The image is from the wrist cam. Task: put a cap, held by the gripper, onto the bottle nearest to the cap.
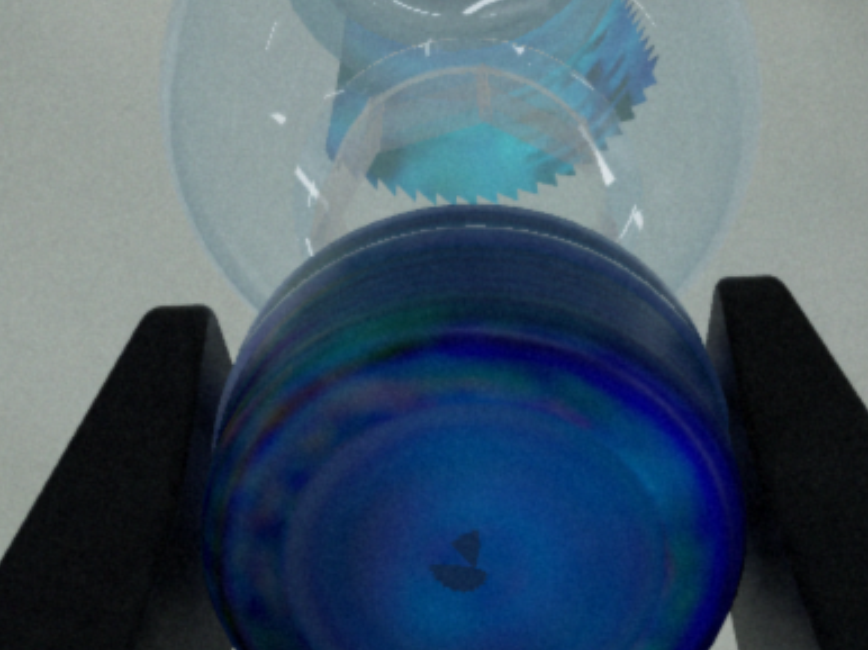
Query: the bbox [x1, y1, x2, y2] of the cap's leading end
[229, 200, 716, 622]

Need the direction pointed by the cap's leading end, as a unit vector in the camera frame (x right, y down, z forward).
[-0.03, -0.41, 0.91]

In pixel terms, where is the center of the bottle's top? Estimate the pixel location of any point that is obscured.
(470, 257)

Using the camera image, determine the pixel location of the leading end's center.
(473, 425)

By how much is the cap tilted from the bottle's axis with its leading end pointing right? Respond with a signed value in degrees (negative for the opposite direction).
1

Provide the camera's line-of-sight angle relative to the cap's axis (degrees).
31°

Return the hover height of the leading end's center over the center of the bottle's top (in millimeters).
31 mm

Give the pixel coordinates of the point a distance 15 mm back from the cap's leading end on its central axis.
(475, 561)

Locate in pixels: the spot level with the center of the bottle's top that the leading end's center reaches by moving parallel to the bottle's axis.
(464, 237)

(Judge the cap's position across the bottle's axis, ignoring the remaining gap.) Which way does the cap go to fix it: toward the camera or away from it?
Away from the camera, 2 mm.

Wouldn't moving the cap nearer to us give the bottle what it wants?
No

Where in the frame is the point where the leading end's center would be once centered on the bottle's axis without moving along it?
(481, 449)
